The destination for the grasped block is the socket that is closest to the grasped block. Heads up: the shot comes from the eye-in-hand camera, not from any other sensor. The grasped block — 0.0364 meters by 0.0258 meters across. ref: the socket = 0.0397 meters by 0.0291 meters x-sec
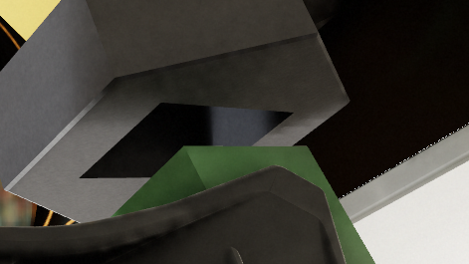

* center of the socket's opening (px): (189, 144)
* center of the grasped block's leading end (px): (208, 184)
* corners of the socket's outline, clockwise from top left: (78, 178), (161, 102), (294, 112), (212, 177)
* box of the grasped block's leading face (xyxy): [100, 145, 307, 226]
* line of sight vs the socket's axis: 68°
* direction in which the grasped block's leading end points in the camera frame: [-0.43, -0.81, 0.39]
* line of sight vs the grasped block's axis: 70°
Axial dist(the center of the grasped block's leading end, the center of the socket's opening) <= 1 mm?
no
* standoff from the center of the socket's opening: 15 mm
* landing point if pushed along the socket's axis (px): (182, 120)
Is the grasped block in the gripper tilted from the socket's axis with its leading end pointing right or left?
left
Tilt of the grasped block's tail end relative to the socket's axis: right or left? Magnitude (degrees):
5° right
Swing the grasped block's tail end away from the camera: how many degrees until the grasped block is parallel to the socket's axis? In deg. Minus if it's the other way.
1
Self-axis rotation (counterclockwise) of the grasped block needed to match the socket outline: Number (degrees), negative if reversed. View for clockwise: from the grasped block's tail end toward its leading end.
2
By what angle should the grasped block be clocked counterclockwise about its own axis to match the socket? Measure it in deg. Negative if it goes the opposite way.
2
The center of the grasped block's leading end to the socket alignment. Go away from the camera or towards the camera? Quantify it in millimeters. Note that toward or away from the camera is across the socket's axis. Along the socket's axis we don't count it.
13 mm away
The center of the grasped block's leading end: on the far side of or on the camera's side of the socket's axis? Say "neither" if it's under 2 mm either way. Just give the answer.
camera's side
